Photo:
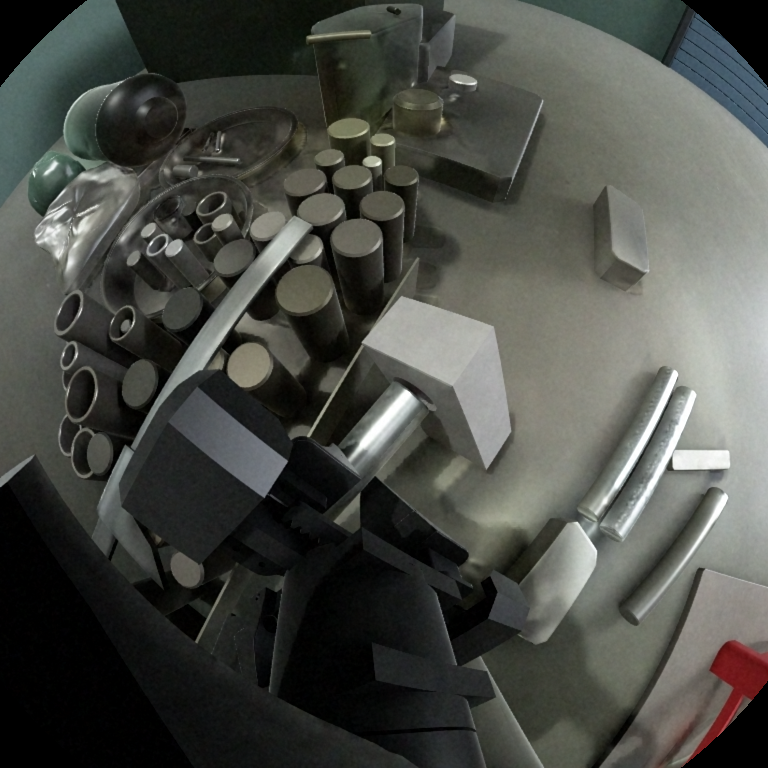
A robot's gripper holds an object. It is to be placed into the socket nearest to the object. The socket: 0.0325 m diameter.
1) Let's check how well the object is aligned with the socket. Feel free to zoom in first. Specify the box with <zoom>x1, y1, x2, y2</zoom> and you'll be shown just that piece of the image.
<zoom>300, 330, 480, 510</zoom>
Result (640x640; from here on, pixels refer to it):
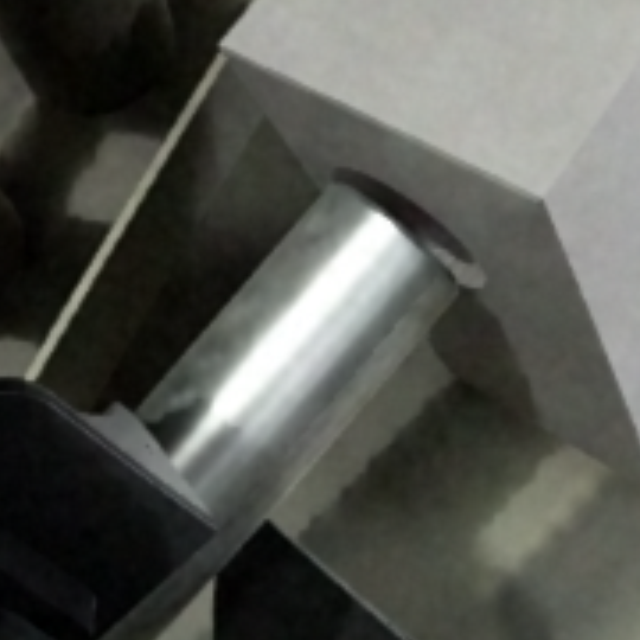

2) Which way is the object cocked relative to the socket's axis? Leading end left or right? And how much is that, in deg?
3° right

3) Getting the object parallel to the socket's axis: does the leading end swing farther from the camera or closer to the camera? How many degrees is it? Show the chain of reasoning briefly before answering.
If it were straight, the object would be seen about 76° from end-on
It's seen about 84° from end-on
Its rear end leans 84 - 76 = 8° farther from the camera, so its leading end points closer to the camera
Answer: 8° farther

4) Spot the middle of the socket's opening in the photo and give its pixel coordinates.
(407, 228)

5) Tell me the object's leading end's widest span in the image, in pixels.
167

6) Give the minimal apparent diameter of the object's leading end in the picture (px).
17

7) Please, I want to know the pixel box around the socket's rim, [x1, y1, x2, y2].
[331, 166, 485, 287]

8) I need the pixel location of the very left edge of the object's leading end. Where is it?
(334, 179)

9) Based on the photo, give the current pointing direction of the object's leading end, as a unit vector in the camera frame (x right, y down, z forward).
[0.65, -0.76, 0.08]

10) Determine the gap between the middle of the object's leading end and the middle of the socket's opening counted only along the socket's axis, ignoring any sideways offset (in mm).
2.4

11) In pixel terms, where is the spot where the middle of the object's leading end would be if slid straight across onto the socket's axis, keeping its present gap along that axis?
(398, 239)

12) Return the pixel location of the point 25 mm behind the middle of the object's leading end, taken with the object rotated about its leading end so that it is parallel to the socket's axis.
(308, 352)

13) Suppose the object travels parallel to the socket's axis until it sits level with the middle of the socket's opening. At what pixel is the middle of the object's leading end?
(407, 222)
